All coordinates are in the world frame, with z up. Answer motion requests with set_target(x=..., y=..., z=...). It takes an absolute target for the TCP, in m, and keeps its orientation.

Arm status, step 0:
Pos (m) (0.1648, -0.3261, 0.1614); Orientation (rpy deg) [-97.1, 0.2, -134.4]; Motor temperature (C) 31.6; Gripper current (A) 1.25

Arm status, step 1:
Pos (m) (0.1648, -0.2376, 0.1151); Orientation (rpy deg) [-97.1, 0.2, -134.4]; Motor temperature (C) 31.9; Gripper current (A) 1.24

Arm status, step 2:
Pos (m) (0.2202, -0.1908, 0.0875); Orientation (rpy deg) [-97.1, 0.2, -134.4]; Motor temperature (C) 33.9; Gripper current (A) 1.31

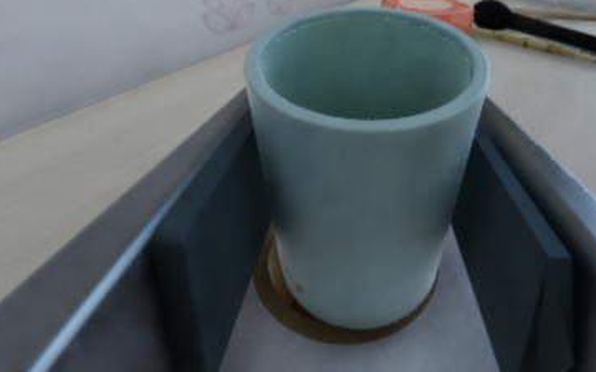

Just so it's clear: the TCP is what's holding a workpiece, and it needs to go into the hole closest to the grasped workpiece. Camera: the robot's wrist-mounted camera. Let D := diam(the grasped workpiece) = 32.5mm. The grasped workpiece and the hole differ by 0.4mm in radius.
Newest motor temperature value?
33.9 C
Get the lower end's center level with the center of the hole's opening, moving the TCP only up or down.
set_target(x=0.2202, y=-0.1908, z=0.0849)
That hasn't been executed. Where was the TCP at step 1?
(0.1648, -0.2376, 0.1151)
